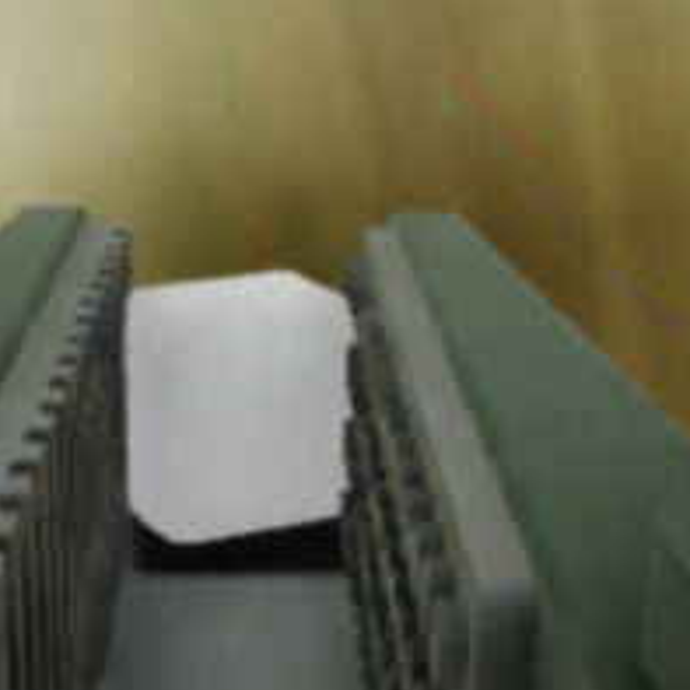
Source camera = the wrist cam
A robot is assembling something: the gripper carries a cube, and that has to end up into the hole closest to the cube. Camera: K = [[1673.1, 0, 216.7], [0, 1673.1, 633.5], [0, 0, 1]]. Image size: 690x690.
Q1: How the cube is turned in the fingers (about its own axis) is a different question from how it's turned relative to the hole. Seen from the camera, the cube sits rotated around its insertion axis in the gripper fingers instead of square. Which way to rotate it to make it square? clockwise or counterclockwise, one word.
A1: clockwise
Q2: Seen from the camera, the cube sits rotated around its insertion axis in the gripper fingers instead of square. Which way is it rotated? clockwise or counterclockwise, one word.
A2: counterclockwise
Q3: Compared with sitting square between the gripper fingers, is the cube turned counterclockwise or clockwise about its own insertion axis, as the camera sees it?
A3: Counterclockwise
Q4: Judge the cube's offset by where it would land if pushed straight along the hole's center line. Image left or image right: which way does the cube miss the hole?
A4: Image left
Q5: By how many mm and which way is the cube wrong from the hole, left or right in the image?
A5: 0.7 mm left
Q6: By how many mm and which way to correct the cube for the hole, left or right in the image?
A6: 0.7 mm right
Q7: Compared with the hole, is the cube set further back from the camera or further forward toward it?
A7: Further forward
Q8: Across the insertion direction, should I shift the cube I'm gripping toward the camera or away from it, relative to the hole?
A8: I should shift it away from the camera.
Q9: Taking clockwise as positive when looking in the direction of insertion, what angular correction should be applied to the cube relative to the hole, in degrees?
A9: 24°
